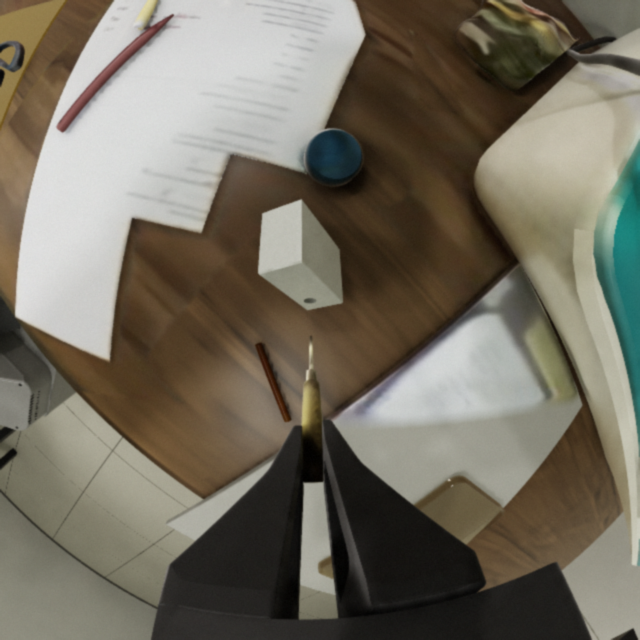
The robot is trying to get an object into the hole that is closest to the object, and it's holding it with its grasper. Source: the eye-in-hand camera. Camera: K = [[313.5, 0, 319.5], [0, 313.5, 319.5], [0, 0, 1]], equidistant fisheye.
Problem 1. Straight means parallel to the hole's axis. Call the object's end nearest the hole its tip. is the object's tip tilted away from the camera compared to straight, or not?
yes
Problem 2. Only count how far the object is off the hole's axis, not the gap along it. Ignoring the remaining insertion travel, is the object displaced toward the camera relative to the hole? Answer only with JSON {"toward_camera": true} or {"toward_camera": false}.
{"toward_camera": false}
